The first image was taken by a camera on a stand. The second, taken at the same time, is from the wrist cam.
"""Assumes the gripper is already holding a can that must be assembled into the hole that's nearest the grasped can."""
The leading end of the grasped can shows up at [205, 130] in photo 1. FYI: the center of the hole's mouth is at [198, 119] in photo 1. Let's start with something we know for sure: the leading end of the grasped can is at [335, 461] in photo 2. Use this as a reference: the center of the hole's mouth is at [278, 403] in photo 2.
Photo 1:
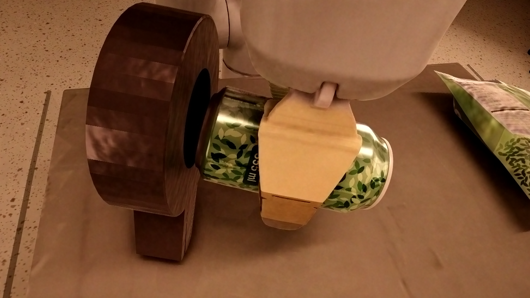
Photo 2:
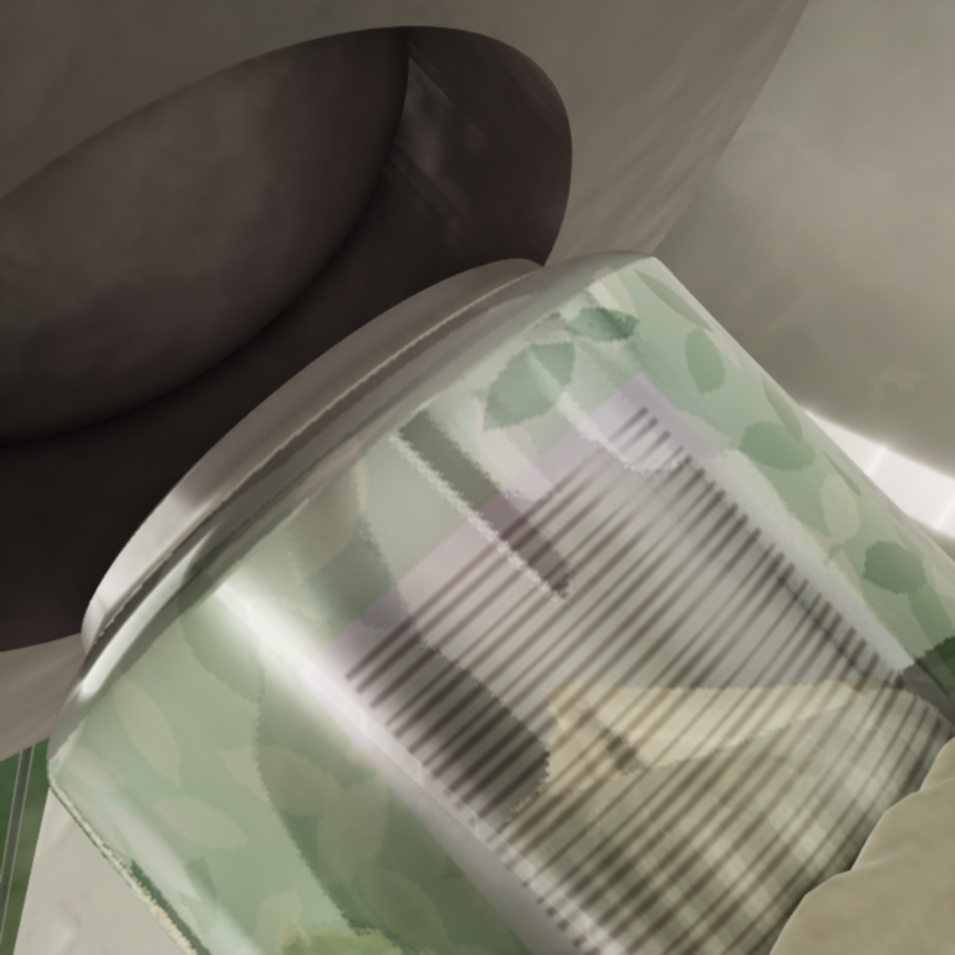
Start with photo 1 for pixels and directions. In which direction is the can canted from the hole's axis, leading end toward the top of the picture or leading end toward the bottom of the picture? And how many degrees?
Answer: Up, 4°
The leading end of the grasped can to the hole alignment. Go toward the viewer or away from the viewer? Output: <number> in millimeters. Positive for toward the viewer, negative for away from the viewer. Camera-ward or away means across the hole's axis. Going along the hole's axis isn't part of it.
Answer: 2.4
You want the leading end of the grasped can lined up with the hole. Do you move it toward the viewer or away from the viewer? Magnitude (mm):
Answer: Toward, 2.4 mm
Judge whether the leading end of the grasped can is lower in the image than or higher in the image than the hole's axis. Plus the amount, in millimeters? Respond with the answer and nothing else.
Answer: Lower, 6.3 mm
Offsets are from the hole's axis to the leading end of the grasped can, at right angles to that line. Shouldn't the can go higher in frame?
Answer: Yes
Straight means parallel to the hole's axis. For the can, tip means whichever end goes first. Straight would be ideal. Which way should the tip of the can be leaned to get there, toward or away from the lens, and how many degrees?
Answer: Away from the lens, 4°
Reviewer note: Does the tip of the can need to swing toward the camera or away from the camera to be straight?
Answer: The tip needs to swing 4° away from the camera.
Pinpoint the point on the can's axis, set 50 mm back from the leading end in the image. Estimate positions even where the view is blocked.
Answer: [276, 148]
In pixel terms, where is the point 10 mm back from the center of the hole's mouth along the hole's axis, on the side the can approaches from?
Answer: [213, 122]
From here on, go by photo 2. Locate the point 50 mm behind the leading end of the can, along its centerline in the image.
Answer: [708, 883]
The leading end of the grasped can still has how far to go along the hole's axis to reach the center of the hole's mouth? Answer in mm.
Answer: 5.0 mm
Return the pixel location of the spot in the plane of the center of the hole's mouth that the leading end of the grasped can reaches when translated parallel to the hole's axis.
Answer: [303, 422]
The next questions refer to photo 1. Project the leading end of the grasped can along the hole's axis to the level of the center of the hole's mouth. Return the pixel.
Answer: [197, 128]
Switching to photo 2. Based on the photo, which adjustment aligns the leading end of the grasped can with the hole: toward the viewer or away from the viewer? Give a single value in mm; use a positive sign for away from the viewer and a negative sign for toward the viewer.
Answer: -6.7
